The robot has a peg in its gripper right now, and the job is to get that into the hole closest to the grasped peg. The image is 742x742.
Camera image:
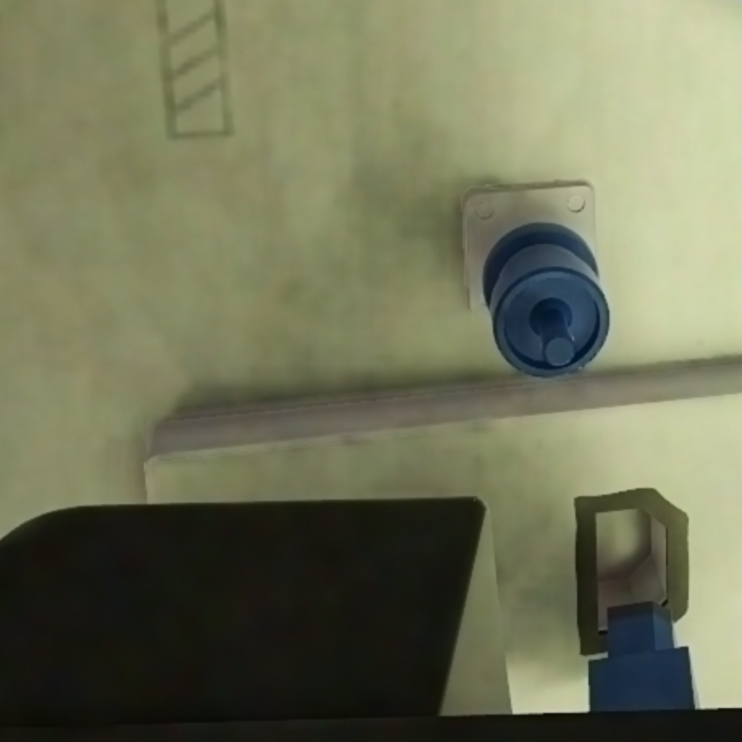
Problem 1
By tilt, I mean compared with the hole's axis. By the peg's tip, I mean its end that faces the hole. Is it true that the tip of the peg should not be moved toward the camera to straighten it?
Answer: Yes
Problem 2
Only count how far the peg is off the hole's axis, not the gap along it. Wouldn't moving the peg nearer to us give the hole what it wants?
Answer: Yes
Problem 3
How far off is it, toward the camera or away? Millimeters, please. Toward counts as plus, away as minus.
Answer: -5.5 mm
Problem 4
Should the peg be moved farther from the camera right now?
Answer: No
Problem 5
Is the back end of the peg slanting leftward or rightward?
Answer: It slants leftward.
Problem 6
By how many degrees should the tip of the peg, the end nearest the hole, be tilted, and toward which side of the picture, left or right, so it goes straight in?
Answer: 10.5° to the left
